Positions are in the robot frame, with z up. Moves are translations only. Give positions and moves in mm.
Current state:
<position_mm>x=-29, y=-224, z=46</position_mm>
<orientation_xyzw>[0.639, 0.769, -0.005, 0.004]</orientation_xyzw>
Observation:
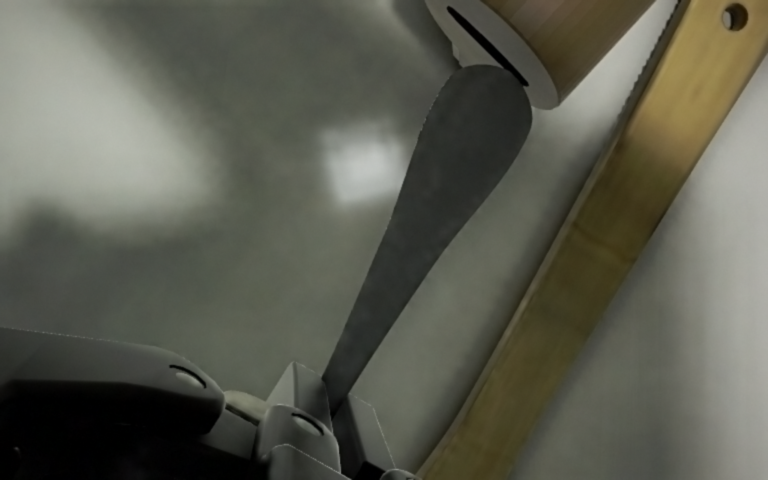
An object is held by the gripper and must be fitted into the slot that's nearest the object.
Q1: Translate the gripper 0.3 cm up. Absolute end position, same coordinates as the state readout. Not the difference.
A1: x=-29, y=-224, z=49
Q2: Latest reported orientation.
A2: [0.639, 0.769, -0.005, 0.004]
